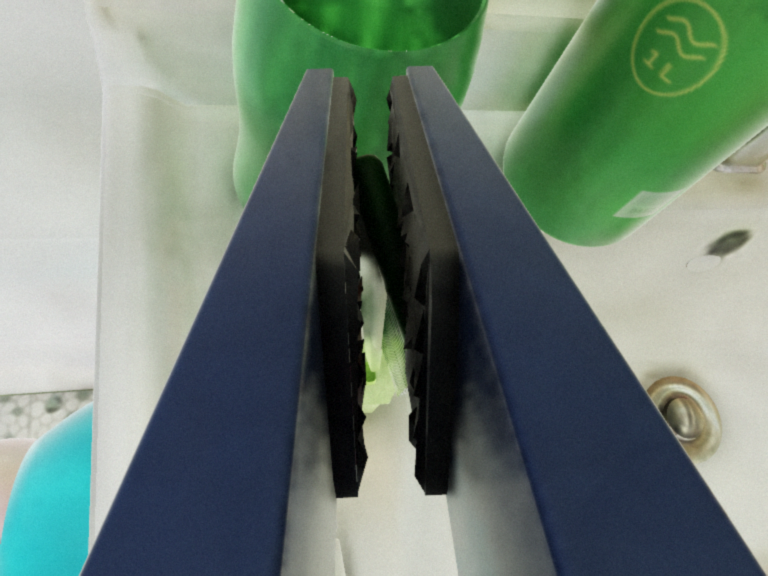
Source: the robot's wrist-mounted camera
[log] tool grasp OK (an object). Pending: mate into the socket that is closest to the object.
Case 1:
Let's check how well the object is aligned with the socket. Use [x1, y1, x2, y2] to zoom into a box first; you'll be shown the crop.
[320, 310, 420, 410]
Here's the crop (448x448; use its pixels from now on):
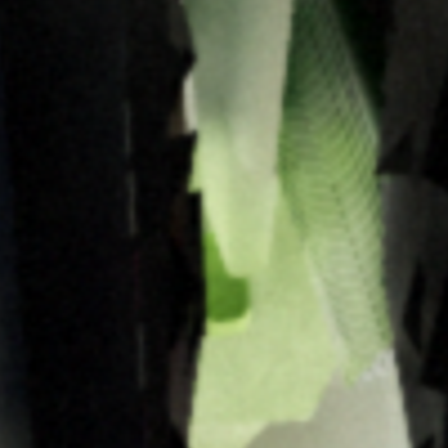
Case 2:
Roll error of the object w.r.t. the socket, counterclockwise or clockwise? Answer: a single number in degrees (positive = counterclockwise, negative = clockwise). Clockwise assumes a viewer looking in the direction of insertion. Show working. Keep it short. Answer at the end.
Across its leading end, its midline runs from [215, 239] to [259, 224]
Matched to the socket, that would run from [214, 233] to [260, 230]
So it's rolled about 15° counterclockwise
Final answer: 15
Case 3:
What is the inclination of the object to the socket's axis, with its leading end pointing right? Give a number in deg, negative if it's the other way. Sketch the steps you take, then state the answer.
Leading end at [237, 232]
50 mm back along its center line: [237, 171]
If it were straight, that would be at [231, 274]
The difference has a component of 5.5 px right
At about 12.7 px/mm, that's 5.5 / 12.7 = 0.4 mm
Its tail end leans asin(0.4 / 50) = 0° that way
Final answer: 0
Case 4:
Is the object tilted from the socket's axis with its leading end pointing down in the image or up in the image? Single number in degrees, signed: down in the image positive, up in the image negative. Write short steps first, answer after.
Leading end at [237, 232]
50 mm back along its center line: [237, 171]
If it were straight, that would be at [231, 274]
The difference has a component of 102.7 px up in the image
At about 12.75 px/mm, that's 102.7 / 12.75 = 8.1 mm
Its tail end leans asin(8.1 / 50) = 9° that way, so its leading end points down in the image
Final answer: 9
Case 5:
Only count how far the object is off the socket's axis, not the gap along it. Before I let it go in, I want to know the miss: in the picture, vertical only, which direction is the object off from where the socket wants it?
Up
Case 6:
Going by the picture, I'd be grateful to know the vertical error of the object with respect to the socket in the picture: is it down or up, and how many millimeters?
Up, 5.0 mm
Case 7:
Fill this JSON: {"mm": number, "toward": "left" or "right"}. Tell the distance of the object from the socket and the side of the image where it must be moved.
{"mm": 1.7, "toward": "left"}
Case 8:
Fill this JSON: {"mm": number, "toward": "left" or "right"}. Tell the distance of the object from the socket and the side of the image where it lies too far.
{"mm": 1.7, "toward": "right"}
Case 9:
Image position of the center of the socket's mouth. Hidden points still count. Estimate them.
[220, 283]
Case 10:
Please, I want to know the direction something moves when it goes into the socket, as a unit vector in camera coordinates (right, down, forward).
[-0.01, 0.05, 1.00]
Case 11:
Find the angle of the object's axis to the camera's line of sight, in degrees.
5°
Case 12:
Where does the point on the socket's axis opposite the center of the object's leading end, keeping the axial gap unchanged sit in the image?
[220, 284]
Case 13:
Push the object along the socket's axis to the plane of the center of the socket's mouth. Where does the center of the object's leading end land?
[237, 231]
